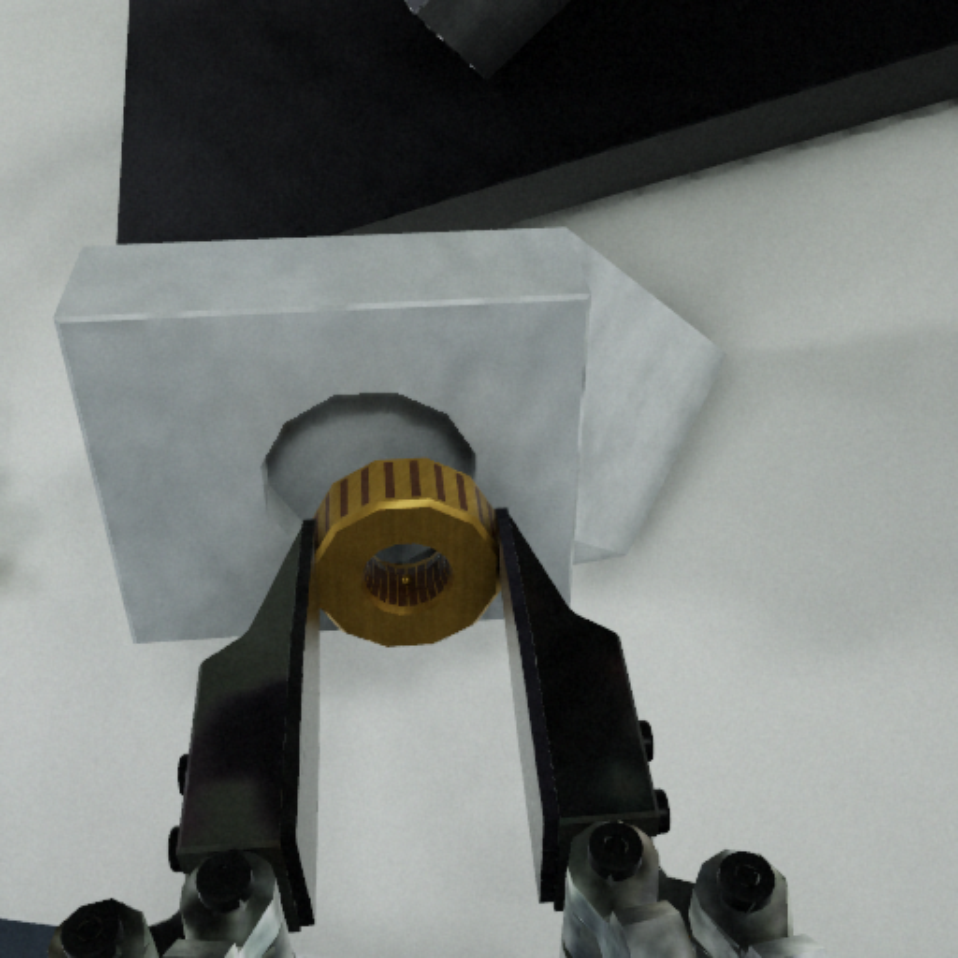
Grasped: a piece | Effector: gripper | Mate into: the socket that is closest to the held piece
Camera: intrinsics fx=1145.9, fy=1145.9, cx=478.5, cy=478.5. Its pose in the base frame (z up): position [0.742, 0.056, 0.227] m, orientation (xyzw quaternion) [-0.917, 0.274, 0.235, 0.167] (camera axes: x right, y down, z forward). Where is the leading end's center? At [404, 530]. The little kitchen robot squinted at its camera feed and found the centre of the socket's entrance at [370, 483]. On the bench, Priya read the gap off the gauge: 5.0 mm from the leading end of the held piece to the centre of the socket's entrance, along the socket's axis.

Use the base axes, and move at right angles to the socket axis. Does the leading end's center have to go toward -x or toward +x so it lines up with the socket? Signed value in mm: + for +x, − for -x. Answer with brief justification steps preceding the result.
Move to the right ≈ -4.8 mm, along [0.74, -0.34, -0.58]
Move further from the camera ≈ -5.7 mm, along [-0.67, -0.38, -0.64]
x: -4.8 × 0.74 + -5.7 × -0.67 = 0.3 mm
Answer: 0.3
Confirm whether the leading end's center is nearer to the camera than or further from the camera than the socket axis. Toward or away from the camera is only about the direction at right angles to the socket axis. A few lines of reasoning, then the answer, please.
Leading end at [404, 530], socket at [370, 483]
Gap along the axis ≈ 5.0 mm
Pushed straight in, it lands at [402, 510]
Its miss has a component of 28.8 px further from the camera
Scale that way ≈ 5.04 px/mm
Offset = 28.8 / 5.04 = 5.7 mm
Answer: further
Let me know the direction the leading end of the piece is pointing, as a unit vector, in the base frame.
[-0.01, 0.85, -0.53]
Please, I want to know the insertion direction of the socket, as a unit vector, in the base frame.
[0.00, 0.86, -0.51]
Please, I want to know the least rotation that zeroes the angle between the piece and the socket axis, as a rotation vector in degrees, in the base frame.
[1, 0, -1]
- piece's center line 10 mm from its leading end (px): [406, 571]
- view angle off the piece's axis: 38°
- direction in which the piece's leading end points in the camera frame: [-0.09, -0.57, 0.81]
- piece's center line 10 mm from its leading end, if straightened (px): [407, 572]
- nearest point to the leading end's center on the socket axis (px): [371, 502]
